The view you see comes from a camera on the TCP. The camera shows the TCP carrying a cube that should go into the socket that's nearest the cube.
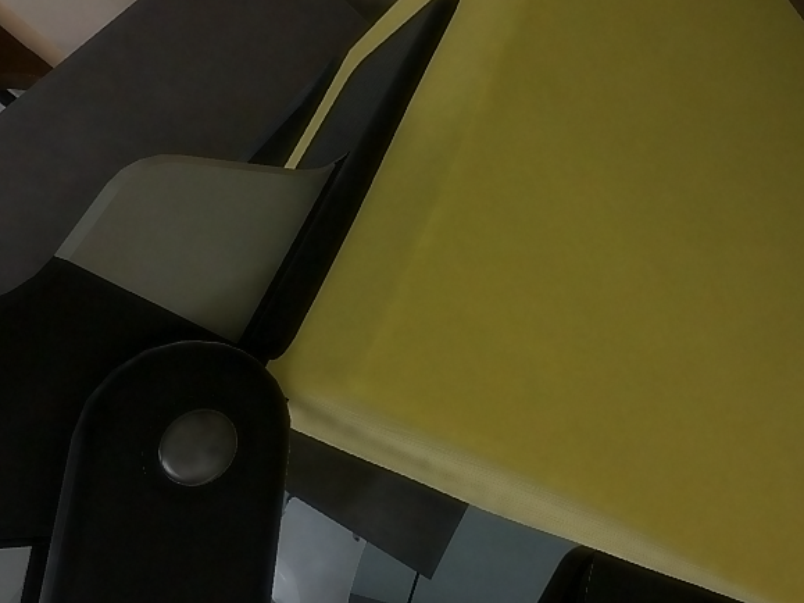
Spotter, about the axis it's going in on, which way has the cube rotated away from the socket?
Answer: Counterclockwise

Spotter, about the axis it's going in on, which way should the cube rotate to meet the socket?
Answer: Clockwise

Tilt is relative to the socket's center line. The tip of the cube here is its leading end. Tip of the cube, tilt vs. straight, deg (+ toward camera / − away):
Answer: 5.3°

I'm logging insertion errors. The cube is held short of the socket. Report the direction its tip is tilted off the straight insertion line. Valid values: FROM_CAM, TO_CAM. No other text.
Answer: TO_CAM

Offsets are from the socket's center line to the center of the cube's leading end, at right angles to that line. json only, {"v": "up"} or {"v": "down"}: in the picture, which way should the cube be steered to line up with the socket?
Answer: {"v": "up"}

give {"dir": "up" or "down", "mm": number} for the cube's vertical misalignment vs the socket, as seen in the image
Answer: {"dir": "down", "mm": 7.7}
